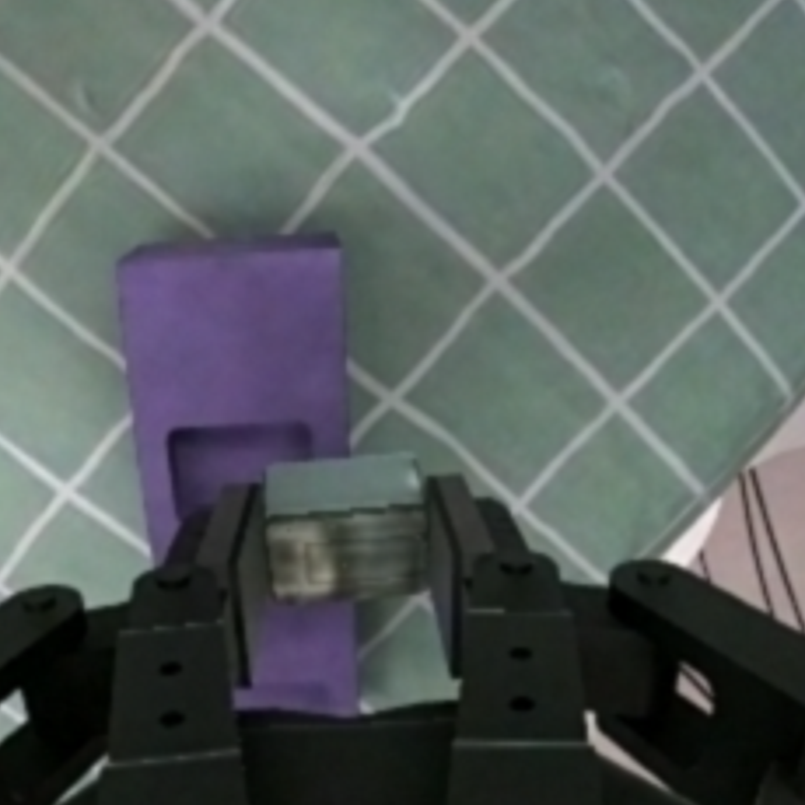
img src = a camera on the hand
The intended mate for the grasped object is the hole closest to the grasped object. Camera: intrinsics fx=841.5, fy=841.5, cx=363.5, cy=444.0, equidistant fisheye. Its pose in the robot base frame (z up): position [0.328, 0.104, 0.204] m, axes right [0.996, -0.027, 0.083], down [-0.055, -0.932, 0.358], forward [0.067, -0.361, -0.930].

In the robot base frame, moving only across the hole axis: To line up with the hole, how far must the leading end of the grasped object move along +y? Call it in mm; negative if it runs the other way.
-1.4

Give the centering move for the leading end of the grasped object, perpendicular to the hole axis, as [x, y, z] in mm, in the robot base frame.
[-21.5, -1.4, 0.0]

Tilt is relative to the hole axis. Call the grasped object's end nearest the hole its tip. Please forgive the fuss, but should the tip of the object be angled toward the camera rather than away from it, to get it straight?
No

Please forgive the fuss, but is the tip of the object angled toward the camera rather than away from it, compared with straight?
Yes

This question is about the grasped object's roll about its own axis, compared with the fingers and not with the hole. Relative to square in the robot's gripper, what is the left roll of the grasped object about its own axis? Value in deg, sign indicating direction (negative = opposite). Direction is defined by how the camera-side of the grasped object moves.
1.1

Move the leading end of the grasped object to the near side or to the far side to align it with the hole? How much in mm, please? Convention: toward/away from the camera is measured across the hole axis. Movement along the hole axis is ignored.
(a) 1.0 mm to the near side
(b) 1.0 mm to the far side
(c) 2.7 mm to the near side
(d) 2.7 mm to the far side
d

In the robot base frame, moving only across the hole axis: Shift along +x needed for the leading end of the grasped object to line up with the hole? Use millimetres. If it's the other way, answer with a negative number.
-21.5

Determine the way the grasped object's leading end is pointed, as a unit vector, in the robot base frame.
[0.01, 0.19, -0.98]

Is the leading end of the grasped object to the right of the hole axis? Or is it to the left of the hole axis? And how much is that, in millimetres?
21.4 mm right

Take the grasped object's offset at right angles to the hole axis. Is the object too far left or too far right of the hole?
right

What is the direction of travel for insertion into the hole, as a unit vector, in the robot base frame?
[0.00, 0.00, -1.00]
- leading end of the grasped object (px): (342, 500)
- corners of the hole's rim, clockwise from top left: (164, 428), (311, 420), (316, 518), (176, 525)
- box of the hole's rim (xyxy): [164, 420, 316, 525]
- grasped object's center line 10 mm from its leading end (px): (345, 531)
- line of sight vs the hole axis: 23.2°
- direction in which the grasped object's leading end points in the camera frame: [-0.08, -0.53, 0.84]
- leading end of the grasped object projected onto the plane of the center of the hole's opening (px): (337, 463)
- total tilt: 11.0°
